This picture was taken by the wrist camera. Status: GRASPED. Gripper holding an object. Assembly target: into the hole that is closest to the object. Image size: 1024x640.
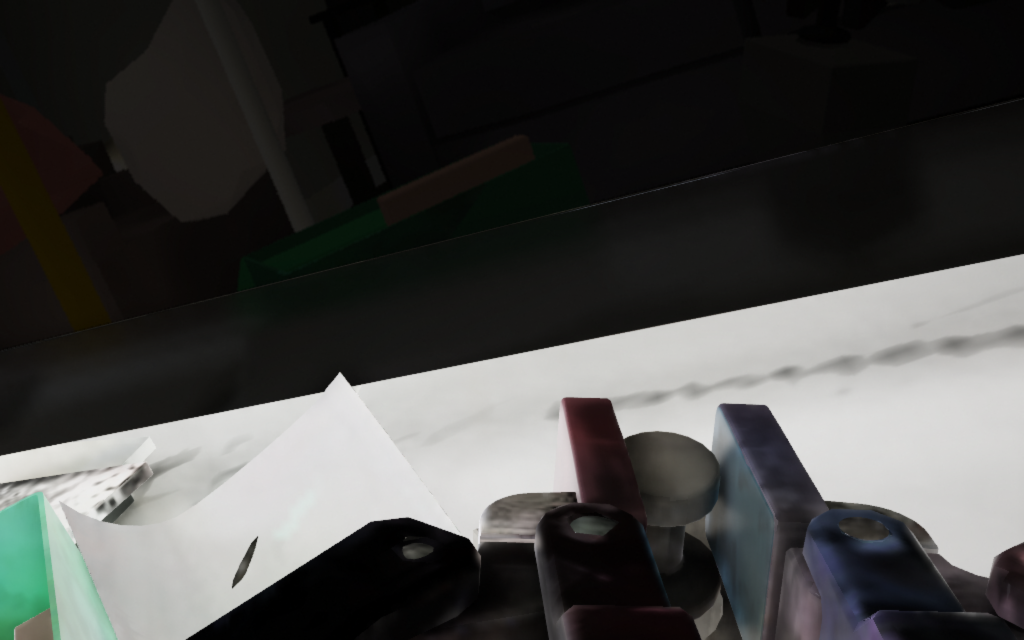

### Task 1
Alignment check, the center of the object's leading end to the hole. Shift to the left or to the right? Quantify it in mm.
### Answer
0.2 mm left

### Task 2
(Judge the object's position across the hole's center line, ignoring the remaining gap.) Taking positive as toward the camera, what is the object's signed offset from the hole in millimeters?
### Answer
-1.7 mm

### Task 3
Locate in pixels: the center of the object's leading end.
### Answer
[652, 581]

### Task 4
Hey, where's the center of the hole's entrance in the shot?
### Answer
[649, 597]

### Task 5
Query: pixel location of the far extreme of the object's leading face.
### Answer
[656, 537]

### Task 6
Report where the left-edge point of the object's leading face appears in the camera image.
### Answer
[585, 573]

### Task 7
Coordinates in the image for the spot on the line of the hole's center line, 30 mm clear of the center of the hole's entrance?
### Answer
[664, 433]

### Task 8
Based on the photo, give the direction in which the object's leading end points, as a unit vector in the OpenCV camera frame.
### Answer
[-0.01, 0.86, 0.50]

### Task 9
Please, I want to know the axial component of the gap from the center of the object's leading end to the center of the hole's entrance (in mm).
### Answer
1.7

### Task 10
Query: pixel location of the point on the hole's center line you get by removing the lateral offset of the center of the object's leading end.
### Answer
[649, 589]

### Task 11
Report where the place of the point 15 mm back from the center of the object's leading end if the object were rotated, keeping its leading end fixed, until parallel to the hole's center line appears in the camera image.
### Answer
[659, 502]

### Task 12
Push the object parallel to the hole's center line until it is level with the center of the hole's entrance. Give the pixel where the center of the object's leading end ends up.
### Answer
[651, 589]
